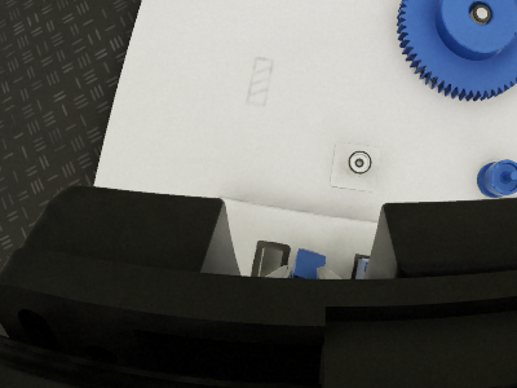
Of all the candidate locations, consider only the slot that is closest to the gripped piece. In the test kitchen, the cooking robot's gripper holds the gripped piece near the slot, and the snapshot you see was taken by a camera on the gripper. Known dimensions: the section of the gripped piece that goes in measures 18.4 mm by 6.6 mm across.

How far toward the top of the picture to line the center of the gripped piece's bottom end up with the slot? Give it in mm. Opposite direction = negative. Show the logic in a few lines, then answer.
Leading end at (302, 273), slot at (268, 274)
Gap along the axis ≈ 1.3 mm
Pushed straight in, it lands at (302, 273)
Its miss has a component of 1.6 px toward the top of the picture
Scale that way ≈ 2.68 px/mm
Offset = 1.6 / 2.68 = 0.6 mm
Answer: -0.6

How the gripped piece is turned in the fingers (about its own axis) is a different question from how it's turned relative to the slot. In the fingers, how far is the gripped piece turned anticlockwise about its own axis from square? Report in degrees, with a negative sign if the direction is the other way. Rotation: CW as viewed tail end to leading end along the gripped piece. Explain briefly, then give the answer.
Across its leading end, its midline runs from (293, 271) to (311, 276)
Square in the fingers, that would run from (293, 273) to (311, 274)
So it's rolled about 16° clockwise
Answer: -16

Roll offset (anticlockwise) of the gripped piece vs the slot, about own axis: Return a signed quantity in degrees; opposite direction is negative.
-8

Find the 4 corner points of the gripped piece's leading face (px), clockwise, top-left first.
(301, 247), (319, 253), (303, 299), (286, 294)

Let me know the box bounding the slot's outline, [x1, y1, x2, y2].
[253, 247, 283, 302]

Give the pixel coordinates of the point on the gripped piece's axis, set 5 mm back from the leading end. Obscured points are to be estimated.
(302, 277)

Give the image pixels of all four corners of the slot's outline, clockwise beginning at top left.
(262, 247), (283, 250), (274, 302), (253, 298)

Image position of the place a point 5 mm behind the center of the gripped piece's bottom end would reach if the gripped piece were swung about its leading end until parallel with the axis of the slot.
(302, 275)
